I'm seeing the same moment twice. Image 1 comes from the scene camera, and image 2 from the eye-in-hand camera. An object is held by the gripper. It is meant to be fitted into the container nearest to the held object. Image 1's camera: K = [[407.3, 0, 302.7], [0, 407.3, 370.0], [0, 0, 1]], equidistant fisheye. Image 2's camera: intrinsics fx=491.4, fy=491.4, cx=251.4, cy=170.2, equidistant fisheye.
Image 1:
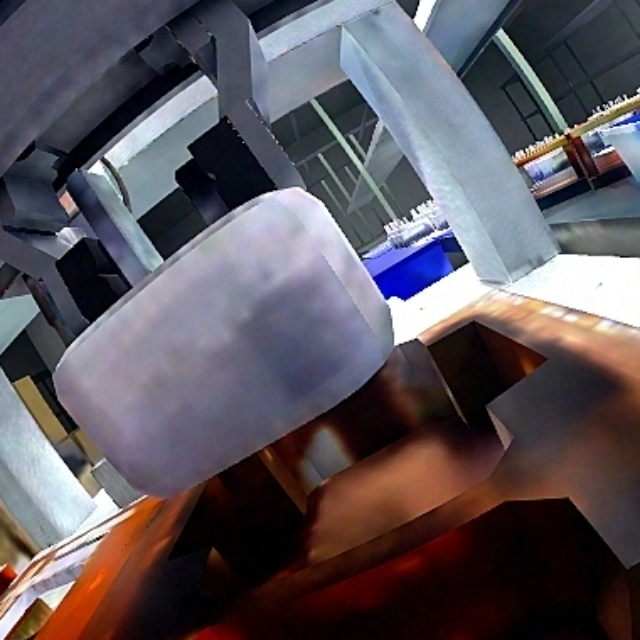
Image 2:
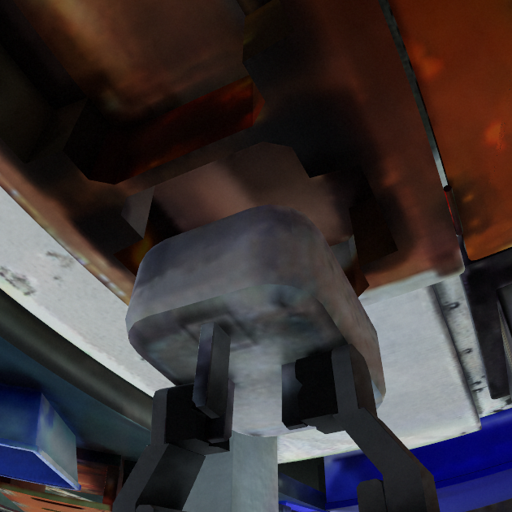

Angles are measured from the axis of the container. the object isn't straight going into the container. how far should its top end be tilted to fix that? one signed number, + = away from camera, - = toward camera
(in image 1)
+4°
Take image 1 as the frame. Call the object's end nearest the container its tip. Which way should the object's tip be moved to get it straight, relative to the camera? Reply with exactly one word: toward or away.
toward
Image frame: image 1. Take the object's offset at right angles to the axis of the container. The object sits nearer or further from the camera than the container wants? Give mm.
Further, 2.3 mm.
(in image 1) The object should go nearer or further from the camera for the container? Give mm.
Nearer, 2.3 mm.
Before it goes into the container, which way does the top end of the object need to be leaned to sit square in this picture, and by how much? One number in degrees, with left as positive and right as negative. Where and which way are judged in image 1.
-2°
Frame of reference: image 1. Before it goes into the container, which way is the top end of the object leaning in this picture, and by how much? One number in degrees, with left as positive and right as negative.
2°
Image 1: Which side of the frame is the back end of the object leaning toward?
Left
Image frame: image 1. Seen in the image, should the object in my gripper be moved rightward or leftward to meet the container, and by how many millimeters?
Rightward, 3.4 mm
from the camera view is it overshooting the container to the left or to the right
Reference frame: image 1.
to the left
